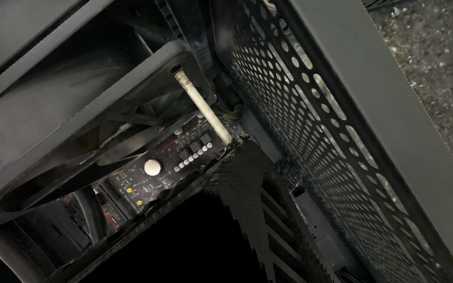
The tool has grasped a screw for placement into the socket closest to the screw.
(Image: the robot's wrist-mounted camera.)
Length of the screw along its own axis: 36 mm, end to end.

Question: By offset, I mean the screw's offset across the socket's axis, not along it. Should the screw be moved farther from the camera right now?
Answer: No
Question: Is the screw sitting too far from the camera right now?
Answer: Yes
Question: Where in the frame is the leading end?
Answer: (178, 73)
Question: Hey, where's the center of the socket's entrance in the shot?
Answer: (176, 68)
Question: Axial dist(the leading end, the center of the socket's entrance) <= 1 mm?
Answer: yes
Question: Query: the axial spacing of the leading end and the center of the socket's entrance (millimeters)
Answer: 0.4 mm
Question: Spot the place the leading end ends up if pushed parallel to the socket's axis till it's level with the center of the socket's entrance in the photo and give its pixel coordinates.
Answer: (177, 72)
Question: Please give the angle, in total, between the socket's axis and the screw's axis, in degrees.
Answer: 0.9 degrees
